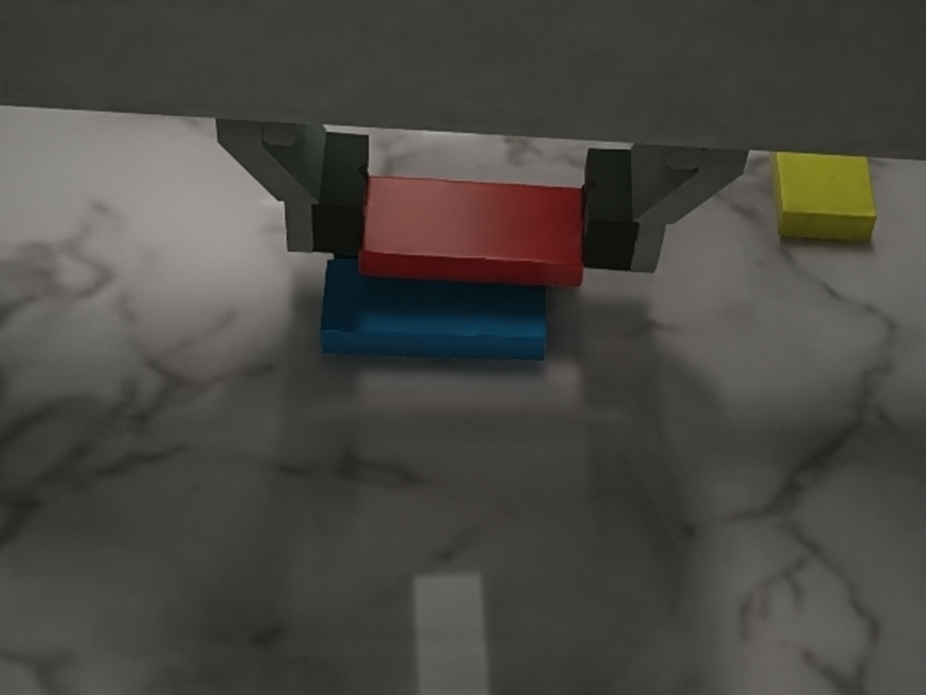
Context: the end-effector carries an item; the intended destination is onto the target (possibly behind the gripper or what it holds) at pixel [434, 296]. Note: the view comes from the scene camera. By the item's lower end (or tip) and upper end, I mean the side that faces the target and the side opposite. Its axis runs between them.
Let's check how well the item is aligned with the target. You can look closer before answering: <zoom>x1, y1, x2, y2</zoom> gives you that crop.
<zoom>250, 70, 700, 520</zoom>
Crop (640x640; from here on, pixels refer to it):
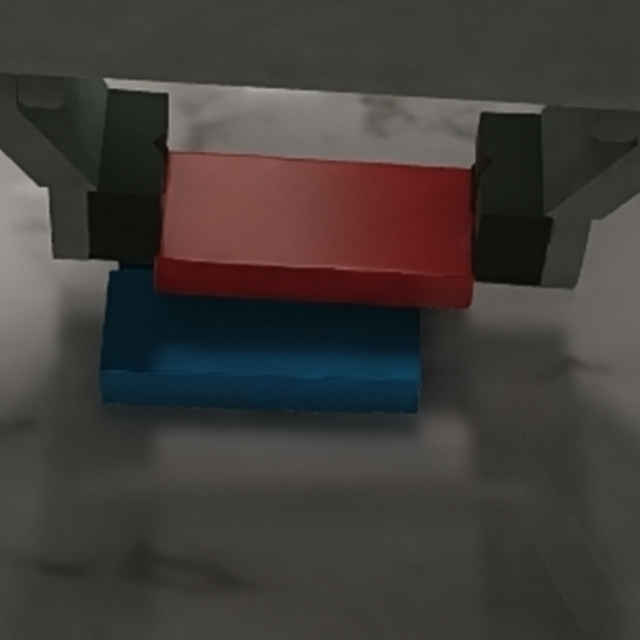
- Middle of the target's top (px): [261, 322]
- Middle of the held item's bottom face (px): [314, 246]
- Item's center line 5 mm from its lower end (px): [316, 223]
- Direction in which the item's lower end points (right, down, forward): [-0.05, 0.57, 0.82]
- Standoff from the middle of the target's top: 4.7 mm
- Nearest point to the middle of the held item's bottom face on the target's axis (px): [262, 298]
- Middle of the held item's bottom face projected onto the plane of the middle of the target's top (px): [313, 270]
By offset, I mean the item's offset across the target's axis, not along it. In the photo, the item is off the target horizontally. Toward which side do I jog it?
The left side
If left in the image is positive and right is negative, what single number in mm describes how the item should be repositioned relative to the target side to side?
+6.8 mm
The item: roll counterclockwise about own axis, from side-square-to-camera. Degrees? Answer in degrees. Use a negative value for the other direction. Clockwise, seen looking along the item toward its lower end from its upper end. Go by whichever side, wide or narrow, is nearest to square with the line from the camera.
2
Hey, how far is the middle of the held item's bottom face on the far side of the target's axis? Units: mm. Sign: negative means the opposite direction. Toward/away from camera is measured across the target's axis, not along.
10.6
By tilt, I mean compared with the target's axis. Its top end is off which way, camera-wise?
Toward the camera.
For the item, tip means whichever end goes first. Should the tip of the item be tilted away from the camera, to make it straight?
No
